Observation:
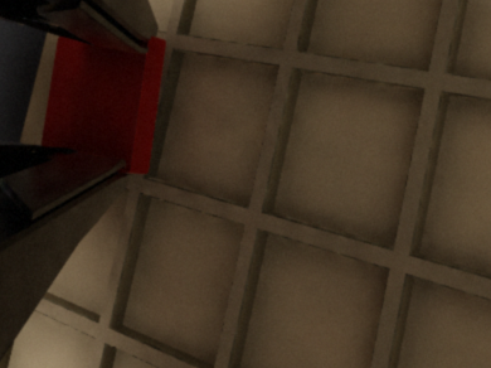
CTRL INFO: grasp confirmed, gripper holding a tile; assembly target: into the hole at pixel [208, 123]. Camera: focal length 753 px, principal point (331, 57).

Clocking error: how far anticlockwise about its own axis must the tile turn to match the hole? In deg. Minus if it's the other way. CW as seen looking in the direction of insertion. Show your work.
Across its leading end, its midline runs from (101, 169) to (120, 39)
Matched to the hole, that would run from (96, 168) to (125, 40)
So it's rolled about 7° anticlockwise
Final answer: -7

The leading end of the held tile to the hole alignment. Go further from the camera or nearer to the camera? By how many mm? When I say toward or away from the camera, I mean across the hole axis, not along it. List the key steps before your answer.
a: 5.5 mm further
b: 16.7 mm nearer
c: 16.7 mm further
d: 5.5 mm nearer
Leading end at (111, 103), hole at (208, 123)
Gap along the axis ≈ 9.7 mm
Pushed straight in, it lands at (146, 110)
Its miss has a component of 63.6 px further from the camera
Scale that way ≈ 3.8 px/mm
Offset = 63.6 / 3.8 = 16.7 mm
Final answer: b

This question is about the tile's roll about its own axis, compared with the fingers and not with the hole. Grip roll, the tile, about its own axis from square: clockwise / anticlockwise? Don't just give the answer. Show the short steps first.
Across its leading end, its midline runs from (101, 169) to (120, 39)
Square in the fingers, that would run from (96, 168) to (126, 40)
So it's rolled about 7° anticlockwise
Final answer: anticlockwise

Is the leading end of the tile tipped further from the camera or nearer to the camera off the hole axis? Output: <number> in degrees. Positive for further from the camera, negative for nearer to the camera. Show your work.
If it were straight, the tile would be seen about 47° from end-on
It's seen about 48° from end-on
Its tail end leans 48 - 47 = 1° further from the camera, so its leading end points nearer to the camera
Final answer: -1

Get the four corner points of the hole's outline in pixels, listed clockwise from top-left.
(173, 48), (278, 65), (247, 207), (143, 177)

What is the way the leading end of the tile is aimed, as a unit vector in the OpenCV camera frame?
[0.51, 0.18, 0.84]

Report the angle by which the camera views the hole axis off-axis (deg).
40°

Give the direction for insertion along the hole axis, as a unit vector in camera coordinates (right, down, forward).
[0.50, 0.19, 0.85]
